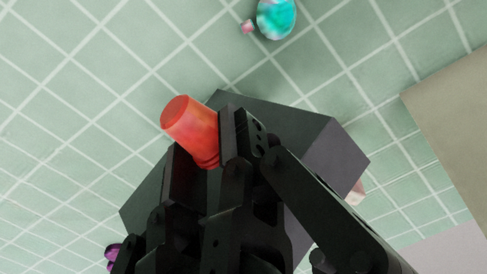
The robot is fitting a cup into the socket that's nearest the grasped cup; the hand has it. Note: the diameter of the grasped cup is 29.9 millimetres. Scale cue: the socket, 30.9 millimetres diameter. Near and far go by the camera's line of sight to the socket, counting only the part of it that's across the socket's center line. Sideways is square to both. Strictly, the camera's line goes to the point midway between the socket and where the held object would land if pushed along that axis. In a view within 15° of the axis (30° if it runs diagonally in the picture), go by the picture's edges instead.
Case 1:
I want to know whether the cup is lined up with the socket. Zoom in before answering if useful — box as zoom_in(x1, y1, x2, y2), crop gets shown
zoom_in(120, 50, 300, 230)
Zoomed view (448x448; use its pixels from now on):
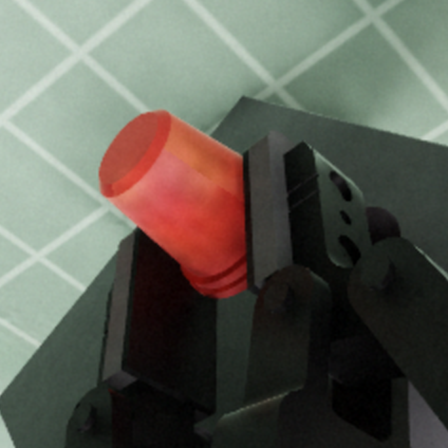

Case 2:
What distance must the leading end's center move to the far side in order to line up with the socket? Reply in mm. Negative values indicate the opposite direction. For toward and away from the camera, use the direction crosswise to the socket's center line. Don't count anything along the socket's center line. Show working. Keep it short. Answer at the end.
Leading end at (244, 233), socket at (341, 264)
Gap along the axis ≈ 21.8 mm
Pushed straight in, it lands at (312, 290)
Its miss has a component of 5.2 px to the far side
Scale that way ≈ 2.59 px/mm
Offset = 5.2 / 2.59 = 2.0 mm
Answer: -2.0

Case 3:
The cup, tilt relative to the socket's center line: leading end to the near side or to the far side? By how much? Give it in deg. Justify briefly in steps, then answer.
Leading end at (244, 233)
30 mm back along its center line: (133, 152)
If it were straight, that would be at (137, 141)
The difference has a component of 3.8 px to the near side
At about 1.8 px/mm, that's 3.8 / 1.8 = 2.1 mm
Its back end leans asin(2.1 / 30) = 4° that way, so its leading end points to the far side
Answer: 4° to the far side

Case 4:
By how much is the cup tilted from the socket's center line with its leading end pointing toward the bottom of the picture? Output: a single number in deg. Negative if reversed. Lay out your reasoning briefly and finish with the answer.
Leading end at (244, 233)
30 mm back along its center line: (133, 152)
If it were straight, that would be at (137, 141)
The difference has a component of 9.9 px toward the bottom of the picture
At about 5.37 px/mm, that's 9.9 / 5.37 = 1.8 mm
Its back end leans asin(1.8 / 30) = 3° that way, so its leading end points toward the top of the picture
Answer: -3

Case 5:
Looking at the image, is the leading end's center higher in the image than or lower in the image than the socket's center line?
Lower
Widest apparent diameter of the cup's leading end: 147 px
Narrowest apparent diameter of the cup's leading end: 78 px
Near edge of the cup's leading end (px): (275, 261)
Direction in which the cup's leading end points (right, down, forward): [0.64, 0.51, 0.57]
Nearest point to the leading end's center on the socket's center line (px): (275, 205)
